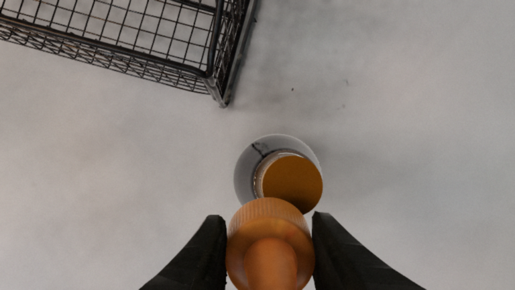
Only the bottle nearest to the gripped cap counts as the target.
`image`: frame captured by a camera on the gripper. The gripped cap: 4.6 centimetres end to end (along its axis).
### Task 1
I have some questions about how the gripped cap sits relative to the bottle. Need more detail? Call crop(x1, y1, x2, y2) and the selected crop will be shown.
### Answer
crop(150, 70, 370, 290)
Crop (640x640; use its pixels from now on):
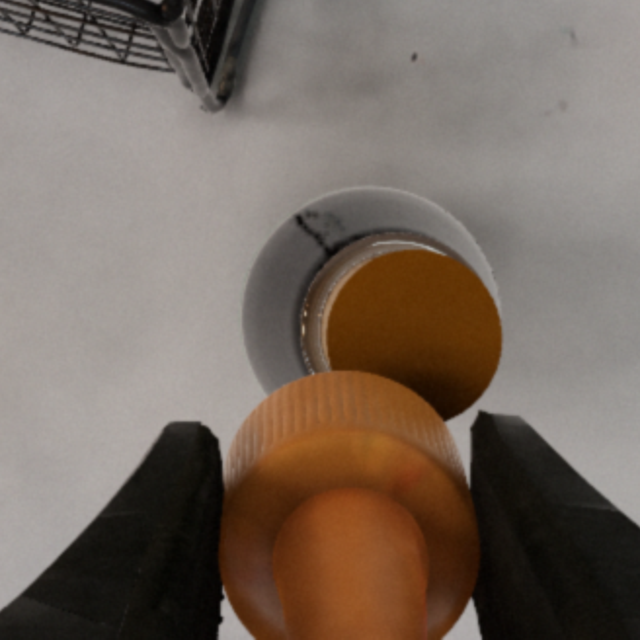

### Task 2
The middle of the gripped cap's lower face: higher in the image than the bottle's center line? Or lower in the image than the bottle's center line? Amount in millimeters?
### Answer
Lower, 18.5 mm

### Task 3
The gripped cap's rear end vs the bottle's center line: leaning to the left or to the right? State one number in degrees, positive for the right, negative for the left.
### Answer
-1

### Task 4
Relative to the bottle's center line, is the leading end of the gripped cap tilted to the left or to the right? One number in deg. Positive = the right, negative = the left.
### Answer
1

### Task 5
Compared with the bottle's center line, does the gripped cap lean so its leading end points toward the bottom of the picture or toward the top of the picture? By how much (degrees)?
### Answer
Up, 11°
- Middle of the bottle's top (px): (414, 337)
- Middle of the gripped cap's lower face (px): (342, 484)
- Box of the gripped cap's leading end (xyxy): [223, 368, 461, 595]
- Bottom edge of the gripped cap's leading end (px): (342, 596)
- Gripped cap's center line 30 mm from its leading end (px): (354, 607)
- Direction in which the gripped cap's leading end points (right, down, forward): [-0.01, -0.14, 0.99]
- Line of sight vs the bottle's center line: 9°

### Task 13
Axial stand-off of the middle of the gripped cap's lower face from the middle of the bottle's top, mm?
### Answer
Can't tell exactly when looking along the axis: roughly 1 to 16 mm. A look from the side would settle it.
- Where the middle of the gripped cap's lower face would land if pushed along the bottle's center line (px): (338, 470)
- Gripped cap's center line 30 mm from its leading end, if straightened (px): (361, 549)
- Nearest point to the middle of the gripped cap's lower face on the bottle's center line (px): (424, 342)
